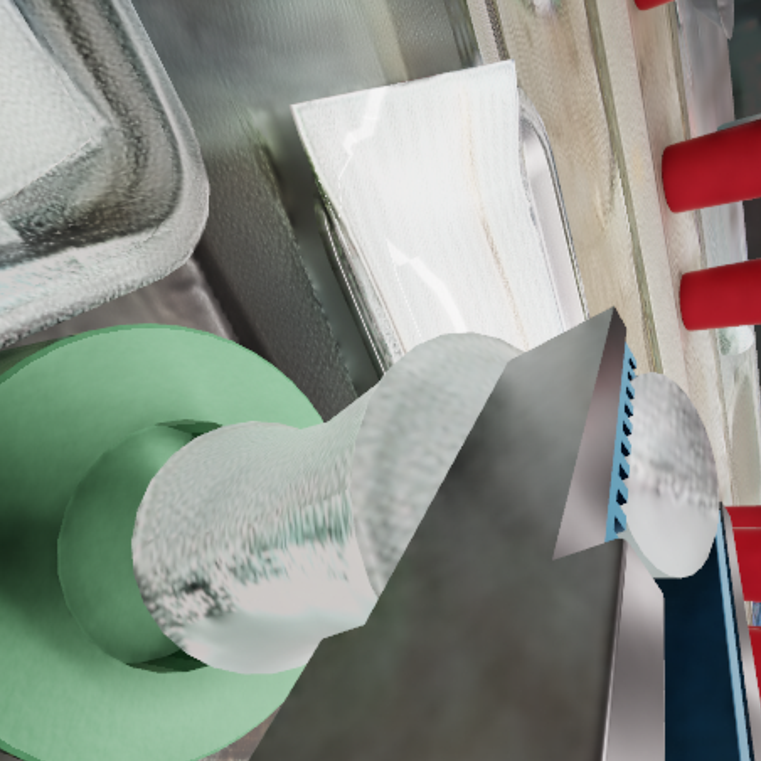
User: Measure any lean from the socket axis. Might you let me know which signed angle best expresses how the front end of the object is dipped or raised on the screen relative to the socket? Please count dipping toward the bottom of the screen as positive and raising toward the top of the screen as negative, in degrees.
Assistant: +6°
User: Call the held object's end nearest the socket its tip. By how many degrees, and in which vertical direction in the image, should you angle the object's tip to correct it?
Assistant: 6° up
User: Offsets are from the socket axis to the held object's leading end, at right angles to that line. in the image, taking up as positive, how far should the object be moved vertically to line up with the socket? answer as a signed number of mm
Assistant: -1.0 mm
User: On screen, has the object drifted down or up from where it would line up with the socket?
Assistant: Up
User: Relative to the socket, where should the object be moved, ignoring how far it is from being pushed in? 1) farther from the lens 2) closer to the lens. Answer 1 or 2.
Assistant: 2
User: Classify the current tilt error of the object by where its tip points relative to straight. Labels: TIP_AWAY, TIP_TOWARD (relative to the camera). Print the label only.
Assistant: TIP_AWAY
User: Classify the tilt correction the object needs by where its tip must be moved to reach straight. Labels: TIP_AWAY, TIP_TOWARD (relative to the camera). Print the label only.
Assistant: TIP_TOWARD
